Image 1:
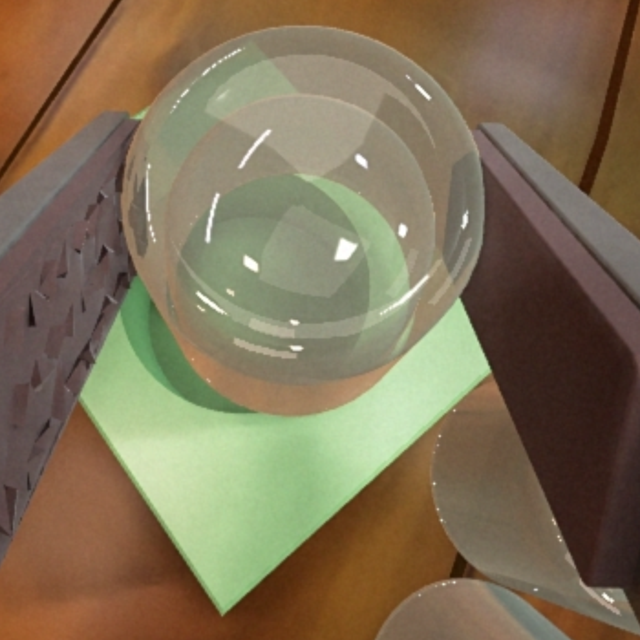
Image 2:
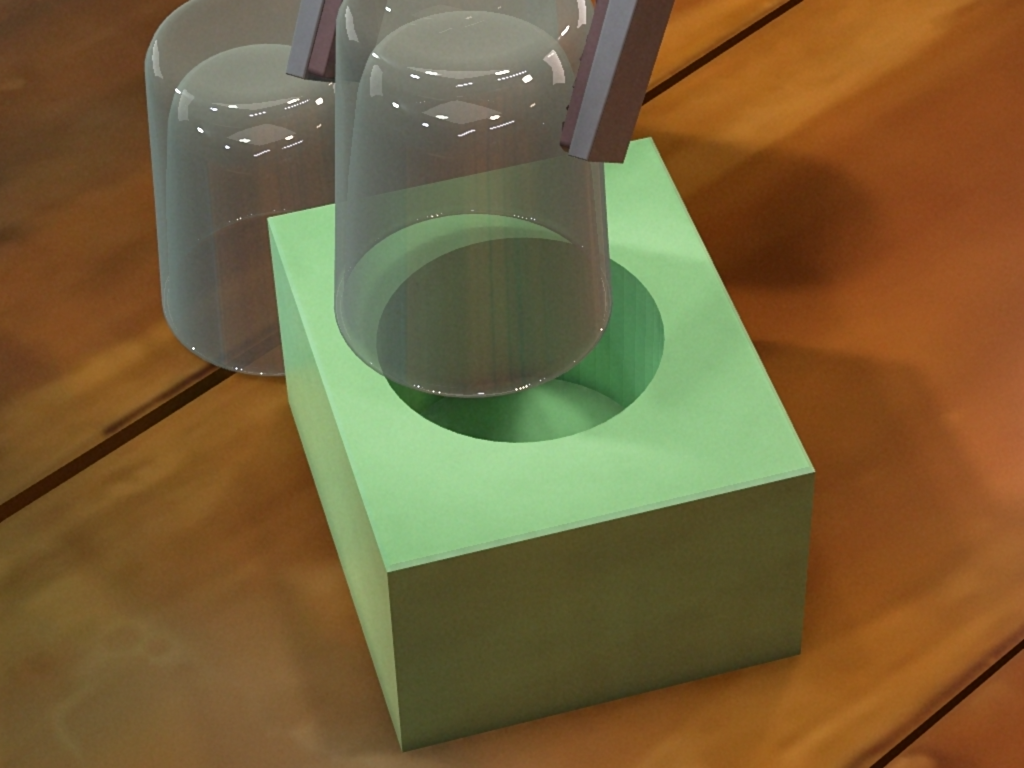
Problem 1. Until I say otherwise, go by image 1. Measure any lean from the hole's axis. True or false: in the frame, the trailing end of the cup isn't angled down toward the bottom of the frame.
False
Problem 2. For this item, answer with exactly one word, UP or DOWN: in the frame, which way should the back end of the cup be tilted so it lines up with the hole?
UP
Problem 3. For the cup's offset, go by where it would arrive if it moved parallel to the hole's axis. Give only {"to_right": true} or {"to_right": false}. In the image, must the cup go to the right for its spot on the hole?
{"to_right": false}
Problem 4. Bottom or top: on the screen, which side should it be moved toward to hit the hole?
top
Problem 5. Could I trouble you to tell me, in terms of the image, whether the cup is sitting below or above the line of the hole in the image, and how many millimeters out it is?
Below, 1.4 mm
